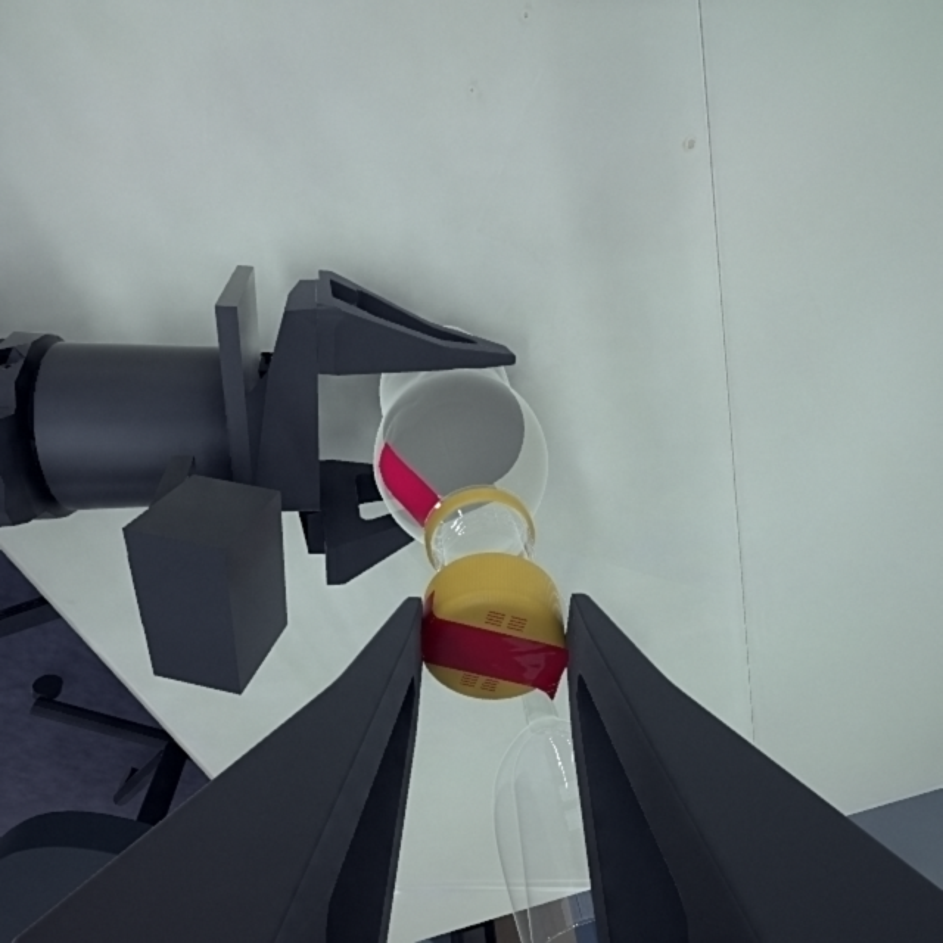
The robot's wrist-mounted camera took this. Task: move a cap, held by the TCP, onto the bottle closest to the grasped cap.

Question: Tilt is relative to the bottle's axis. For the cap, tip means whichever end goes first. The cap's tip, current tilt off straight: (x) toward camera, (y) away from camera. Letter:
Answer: y

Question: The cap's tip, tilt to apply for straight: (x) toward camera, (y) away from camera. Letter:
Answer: x

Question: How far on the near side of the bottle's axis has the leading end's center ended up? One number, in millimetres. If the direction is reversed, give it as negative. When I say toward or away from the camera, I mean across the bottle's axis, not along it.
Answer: 9.0

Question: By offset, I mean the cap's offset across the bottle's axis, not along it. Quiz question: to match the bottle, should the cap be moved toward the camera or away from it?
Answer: Away from it

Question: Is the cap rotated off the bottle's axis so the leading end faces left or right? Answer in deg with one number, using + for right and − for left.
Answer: 8

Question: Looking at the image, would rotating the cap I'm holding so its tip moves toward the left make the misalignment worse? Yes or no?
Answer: No

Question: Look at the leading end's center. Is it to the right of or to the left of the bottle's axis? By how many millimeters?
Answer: left, 1.0 mm

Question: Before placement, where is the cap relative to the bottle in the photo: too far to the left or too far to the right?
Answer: It's too far to the left.

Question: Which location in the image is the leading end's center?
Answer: (491, 607)

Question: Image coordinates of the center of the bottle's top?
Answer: (487, 570)

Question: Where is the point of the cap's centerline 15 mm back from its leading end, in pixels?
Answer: (492, 661)

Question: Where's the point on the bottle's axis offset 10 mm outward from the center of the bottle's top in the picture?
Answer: (493, 596)

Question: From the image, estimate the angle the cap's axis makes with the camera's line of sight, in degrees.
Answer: 42°

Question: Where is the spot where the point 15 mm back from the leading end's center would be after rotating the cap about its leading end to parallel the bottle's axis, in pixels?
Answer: (503, 661)

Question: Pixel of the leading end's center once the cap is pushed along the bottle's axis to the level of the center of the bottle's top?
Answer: (477, 543)
